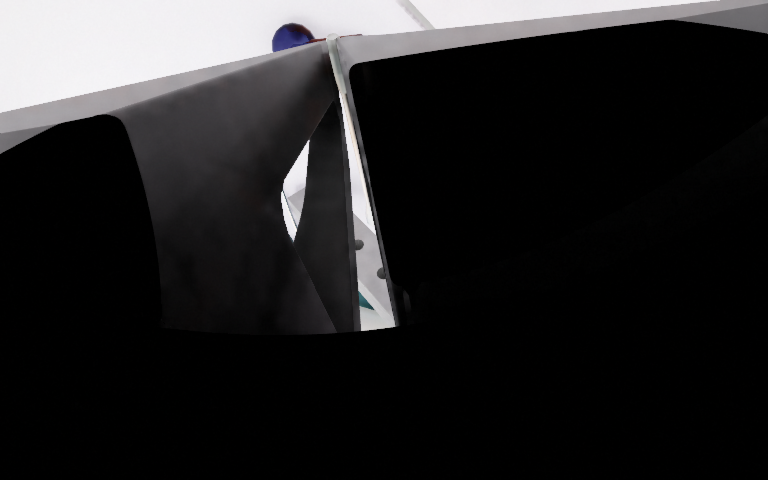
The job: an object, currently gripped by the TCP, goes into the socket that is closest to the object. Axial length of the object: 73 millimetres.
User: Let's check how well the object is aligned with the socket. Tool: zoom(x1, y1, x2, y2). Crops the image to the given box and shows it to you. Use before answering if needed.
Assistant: zoom(290, 140, 460, 310)
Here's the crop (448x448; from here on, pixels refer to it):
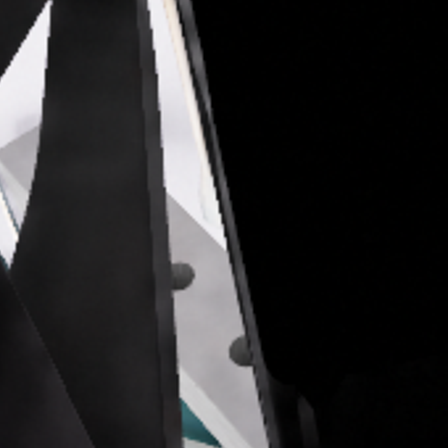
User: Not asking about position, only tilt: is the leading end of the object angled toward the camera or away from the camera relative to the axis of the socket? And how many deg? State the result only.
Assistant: away, 7 degrees
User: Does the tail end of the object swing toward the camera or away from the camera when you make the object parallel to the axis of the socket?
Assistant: away
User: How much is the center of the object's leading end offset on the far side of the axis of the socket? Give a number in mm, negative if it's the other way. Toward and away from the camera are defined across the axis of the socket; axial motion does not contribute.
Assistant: +2.7
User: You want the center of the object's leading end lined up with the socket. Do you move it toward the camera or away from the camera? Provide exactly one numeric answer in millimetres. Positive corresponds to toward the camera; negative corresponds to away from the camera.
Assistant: +2.7
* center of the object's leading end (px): [220, 221]
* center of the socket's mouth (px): [247, 350]
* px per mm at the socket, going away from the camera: 5.2
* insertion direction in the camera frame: [0.10, 0.58, 0.81]
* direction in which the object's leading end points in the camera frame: [0.09, 0.48, 0.87]
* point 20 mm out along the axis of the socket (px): [233, 282]
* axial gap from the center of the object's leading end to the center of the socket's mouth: 31.3 mm
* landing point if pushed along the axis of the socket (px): [244, 337]
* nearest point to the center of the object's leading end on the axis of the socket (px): [223, 236]
